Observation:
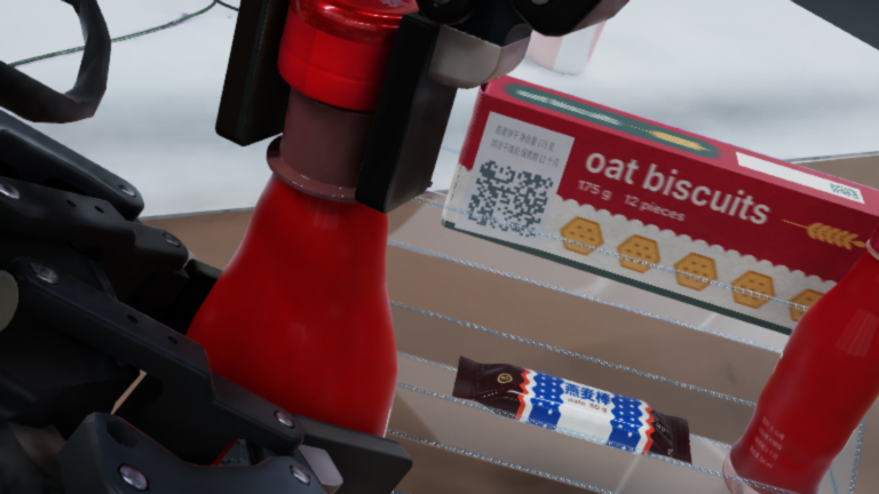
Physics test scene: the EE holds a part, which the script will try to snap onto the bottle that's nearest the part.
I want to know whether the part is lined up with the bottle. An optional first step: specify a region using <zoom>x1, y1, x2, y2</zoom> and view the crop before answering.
<zoom>190, 0, 420, 230</zoom>
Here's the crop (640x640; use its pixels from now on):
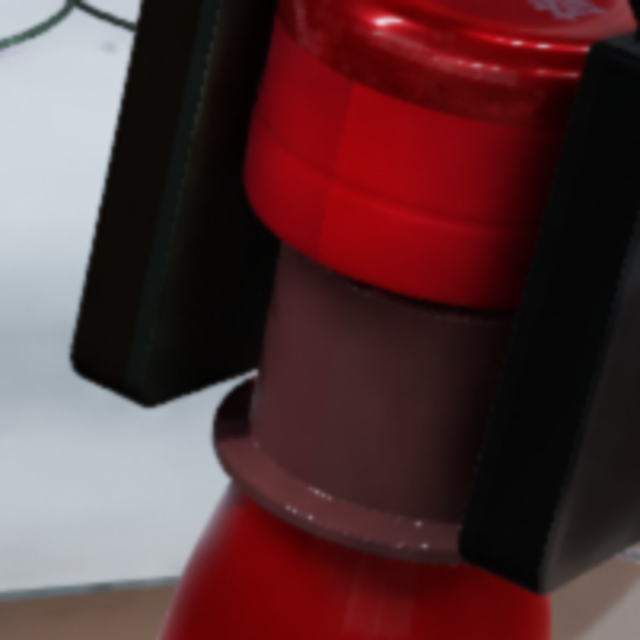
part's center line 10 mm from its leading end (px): [461, 92]
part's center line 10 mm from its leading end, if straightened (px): [461, 93]
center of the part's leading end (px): [434, 220]
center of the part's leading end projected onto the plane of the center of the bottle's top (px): [428, 248]
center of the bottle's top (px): [447, 246]
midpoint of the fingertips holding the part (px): [368, 440]
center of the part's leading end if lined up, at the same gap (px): [453, 218]
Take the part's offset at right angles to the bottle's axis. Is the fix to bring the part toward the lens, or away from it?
Away from the lens, 1.2 mm.
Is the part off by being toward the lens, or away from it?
Toward the lens, 1.2 mm.
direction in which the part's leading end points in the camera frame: [-0.24, 0.83, 0.51]
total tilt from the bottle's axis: 0.2°
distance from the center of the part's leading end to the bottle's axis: 1.8 mm
